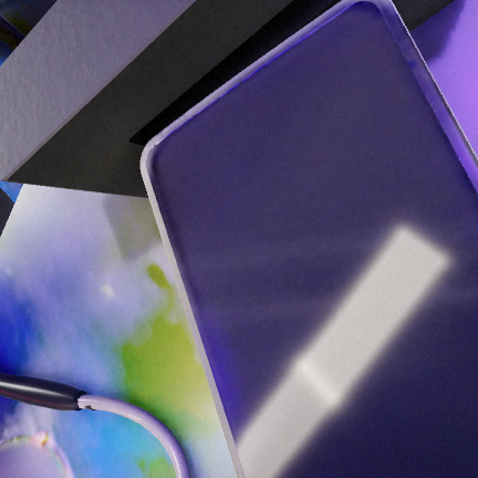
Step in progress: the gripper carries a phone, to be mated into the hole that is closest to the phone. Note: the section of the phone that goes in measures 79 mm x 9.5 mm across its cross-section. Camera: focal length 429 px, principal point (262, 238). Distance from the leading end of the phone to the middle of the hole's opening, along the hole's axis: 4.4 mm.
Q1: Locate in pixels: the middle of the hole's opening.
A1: (240, 61)
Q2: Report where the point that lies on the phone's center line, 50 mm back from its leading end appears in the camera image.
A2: (314, 249)
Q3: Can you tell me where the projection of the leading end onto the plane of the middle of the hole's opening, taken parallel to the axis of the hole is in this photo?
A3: (238, 66)
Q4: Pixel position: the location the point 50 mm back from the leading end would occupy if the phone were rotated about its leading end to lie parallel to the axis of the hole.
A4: (328, 245)
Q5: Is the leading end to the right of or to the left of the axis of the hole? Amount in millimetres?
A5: left, 0.9 mm
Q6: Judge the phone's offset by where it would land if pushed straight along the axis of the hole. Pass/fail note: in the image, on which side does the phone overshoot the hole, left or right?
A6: Left
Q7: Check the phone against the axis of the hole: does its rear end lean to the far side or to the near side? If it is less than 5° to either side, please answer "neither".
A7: neither
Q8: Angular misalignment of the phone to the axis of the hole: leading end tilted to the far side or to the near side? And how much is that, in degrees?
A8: far side, 2.4°
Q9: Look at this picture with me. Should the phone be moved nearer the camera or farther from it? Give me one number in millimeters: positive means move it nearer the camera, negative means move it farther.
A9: +1.5 mm
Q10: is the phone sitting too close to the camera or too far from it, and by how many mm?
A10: too far from the camera, 1.5 mm
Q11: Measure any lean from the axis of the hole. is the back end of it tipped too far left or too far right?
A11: left
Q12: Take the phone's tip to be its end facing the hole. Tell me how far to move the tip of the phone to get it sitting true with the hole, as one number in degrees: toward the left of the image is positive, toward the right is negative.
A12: 3.9°
